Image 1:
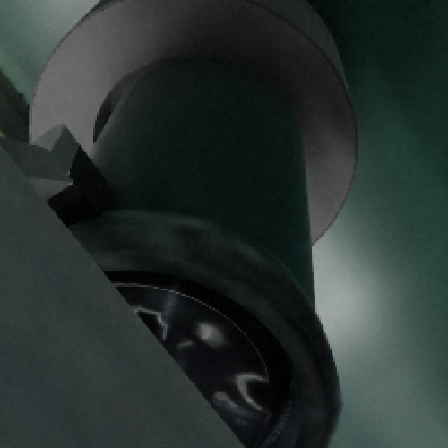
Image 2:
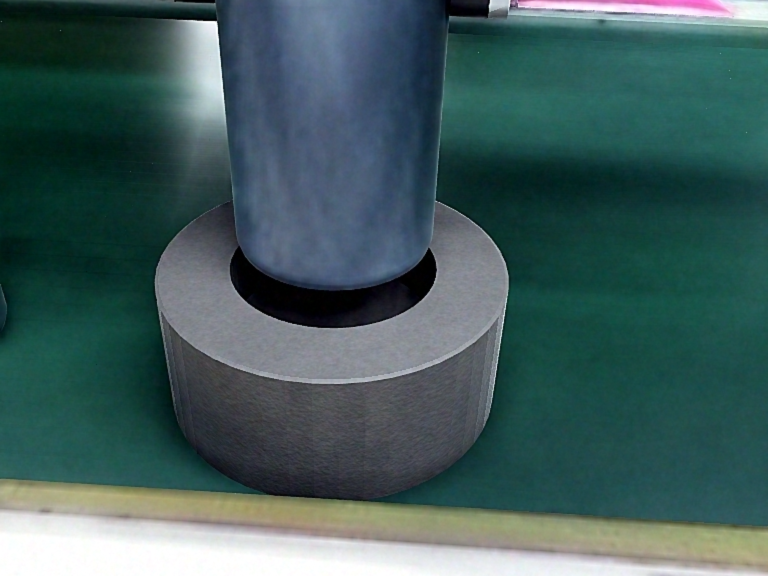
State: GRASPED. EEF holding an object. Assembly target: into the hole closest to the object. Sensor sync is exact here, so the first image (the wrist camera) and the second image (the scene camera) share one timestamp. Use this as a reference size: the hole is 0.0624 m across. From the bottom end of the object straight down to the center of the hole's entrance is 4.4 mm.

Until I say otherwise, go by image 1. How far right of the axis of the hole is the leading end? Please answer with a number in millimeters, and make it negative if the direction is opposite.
+5

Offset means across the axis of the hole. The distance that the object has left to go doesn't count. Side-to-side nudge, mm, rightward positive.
-5 mm

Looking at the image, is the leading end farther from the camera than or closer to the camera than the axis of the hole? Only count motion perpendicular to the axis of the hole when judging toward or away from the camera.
Closer

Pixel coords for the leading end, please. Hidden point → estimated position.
[206, 143]

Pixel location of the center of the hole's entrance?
[188, 149]

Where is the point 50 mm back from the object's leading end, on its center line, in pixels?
[183, 240]

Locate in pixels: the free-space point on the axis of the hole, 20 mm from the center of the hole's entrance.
[179, 181]

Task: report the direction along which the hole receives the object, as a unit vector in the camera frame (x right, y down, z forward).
[0.11, -0.34, 0.93]

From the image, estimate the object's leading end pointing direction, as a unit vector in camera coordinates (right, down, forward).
[0.12, -0.34, 0.93]

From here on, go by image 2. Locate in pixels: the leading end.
[335, 238]

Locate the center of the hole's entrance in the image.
[333, 264]

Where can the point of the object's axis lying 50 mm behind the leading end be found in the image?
[334, 83]

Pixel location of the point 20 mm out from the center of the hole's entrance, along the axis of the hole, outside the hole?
[333, 206]

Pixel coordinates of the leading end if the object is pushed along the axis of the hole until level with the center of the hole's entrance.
[335, 250]

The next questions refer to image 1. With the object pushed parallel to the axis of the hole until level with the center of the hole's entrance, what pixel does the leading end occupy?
[207, 137]
